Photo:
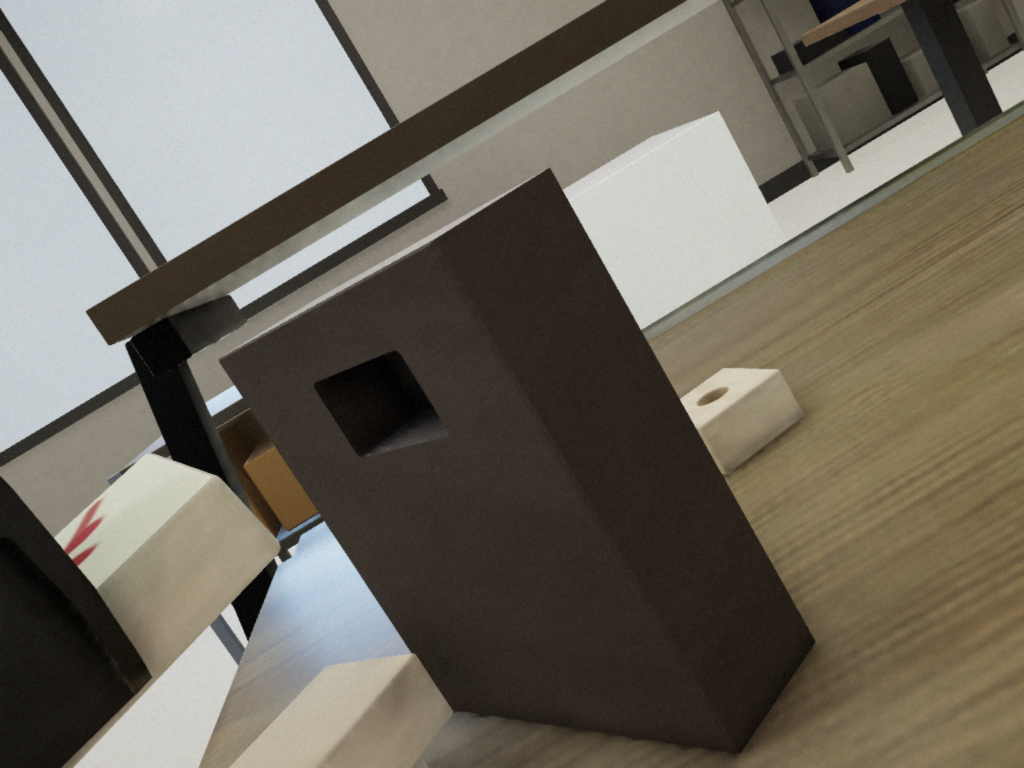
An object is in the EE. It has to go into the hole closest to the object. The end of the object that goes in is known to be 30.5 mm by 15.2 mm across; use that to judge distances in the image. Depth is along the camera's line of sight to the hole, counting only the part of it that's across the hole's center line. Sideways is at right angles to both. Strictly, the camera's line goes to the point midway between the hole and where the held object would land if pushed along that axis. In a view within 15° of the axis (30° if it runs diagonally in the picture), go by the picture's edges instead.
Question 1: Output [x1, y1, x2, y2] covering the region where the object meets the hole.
[40, 130, 560, 650]
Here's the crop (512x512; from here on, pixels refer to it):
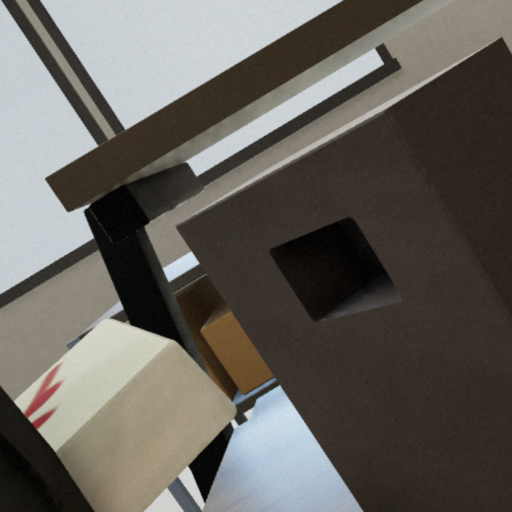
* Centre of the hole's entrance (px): [331, 273]
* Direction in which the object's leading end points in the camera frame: [0.59, -0.67, 0.45]
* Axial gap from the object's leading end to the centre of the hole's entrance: 34.4 mm
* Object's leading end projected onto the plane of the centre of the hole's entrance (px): [332, 244]
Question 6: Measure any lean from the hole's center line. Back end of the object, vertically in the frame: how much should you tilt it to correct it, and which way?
9.7°, up
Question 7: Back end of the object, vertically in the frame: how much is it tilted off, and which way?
9.7°, down
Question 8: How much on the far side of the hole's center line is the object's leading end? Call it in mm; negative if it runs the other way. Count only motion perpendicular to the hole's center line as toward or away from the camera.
-6.6
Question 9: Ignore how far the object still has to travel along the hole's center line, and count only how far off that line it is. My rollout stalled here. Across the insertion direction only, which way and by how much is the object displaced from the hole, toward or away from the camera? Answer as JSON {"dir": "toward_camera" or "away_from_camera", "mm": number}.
{"dir": "toward_camera", "mm": 6.6}
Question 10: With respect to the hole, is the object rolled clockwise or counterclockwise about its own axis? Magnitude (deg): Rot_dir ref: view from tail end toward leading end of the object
Clockwise, 11.0°
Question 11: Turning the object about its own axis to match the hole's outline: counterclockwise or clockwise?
Counterclockwise
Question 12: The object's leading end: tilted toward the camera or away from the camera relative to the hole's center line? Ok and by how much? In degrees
Toward, 8.1°
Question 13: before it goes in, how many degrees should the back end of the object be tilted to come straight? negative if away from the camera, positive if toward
+8.1°
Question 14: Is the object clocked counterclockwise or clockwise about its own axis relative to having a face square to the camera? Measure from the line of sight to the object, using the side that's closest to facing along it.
Clockwise
